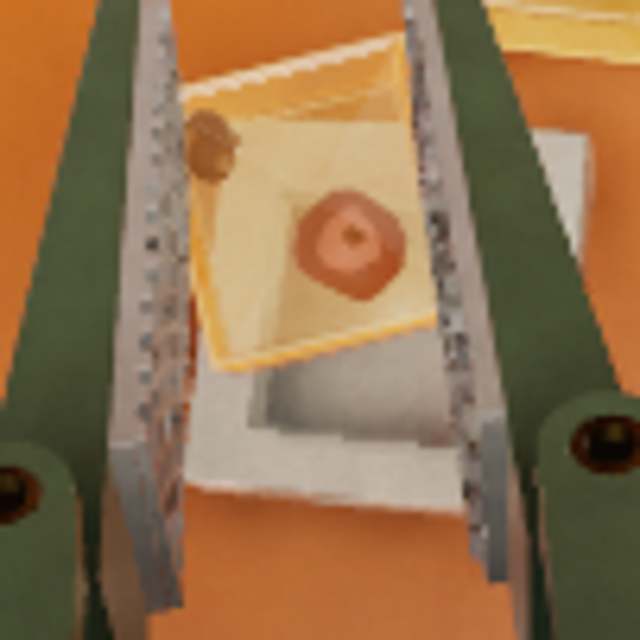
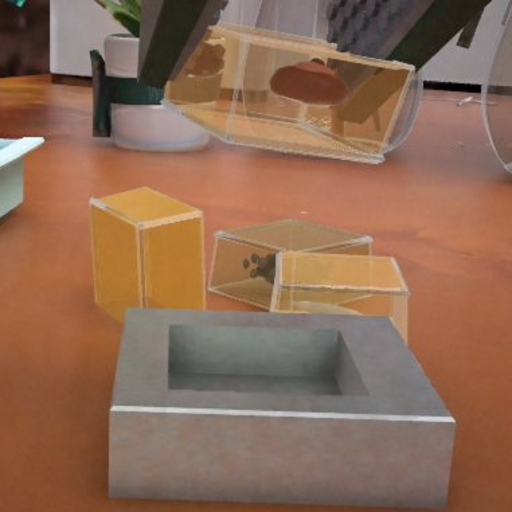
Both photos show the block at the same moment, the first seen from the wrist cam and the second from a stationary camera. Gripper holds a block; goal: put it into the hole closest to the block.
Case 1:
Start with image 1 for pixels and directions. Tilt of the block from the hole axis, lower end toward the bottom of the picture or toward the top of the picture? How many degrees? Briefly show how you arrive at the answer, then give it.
Lower end at (315, 226)
10 mm back along its center line: (312, 208)
If it were straight, that would be at (297, 205)
The difference has a component of 3.0 px toward the bottom of the picture
At about 8.7 px/mm, that's 3.0 / 8.7 = 0.3 mm
Its top leans asin(0.3 / 10) = 2° that way, so its lower end points toward the top of the picture
=> Up, 2°
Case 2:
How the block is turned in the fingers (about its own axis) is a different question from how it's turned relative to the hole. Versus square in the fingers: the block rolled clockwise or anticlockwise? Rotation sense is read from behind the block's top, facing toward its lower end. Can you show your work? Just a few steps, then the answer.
Across its lower end, its midline runs from (198, 254) to (432, 196)
Square in the fingers, that would run from (196, 236) to (435, 214)
So it's rolled about 9° anticlockwise
=> Anticlockwise
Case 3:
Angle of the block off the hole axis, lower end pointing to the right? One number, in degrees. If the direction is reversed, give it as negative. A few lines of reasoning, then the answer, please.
Lower end at (315, 226)
10 mm back along its center line: (312, 208)
If it were straight, that would be at (297, 205)
The difference has a component of 14.0 px to the right
At about 8.77 px/mm, that's 14.0 / 8.77 = 1.6 mm
Its top leans asin(1.6 / 10) = 9° that way, so its lower end points to the left
=> -9
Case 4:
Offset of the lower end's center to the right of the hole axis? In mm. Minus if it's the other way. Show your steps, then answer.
Lower end at (315, 226), hole at (374, 316)
Gap along the axis ≈ 37.5 mm
Pushed straight in, it lands at (370, 290)
Its miss has a component of 3.7 px to the left
Scale that way ≈ 7.21 px/mm
Offset = 3.7 / 7.21 = 0.5 mm
=> -0.5
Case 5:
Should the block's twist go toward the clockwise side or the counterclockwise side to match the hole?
clockwise
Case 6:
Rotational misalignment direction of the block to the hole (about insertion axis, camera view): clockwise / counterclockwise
counterclockwise
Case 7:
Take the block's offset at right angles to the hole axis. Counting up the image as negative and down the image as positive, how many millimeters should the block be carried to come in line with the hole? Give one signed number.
+3.7 mm
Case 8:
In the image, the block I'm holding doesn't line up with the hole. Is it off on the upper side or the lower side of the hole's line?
upper
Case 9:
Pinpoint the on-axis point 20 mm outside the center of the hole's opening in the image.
(347, 287)
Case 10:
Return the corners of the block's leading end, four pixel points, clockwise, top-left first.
(171, 132), (399, 76), (465, 321), (228, 380)
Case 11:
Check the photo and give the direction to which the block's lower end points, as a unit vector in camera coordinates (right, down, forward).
[0.04, 0.40, 0.92]
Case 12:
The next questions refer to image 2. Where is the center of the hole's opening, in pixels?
(260, 357)
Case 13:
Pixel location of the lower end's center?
(266, 135)
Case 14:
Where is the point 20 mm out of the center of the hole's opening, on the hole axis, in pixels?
(267, 243)
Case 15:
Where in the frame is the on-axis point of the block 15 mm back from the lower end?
(287, 43)
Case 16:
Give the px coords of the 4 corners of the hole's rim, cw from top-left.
(169, 324), (339, 329), (370, 396), (167, 389)
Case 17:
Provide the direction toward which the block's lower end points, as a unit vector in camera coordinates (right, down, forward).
[-0.19, 0.93, 0.31]
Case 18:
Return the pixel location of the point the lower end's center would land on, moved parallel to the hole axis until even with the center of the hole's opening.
(253, 350)
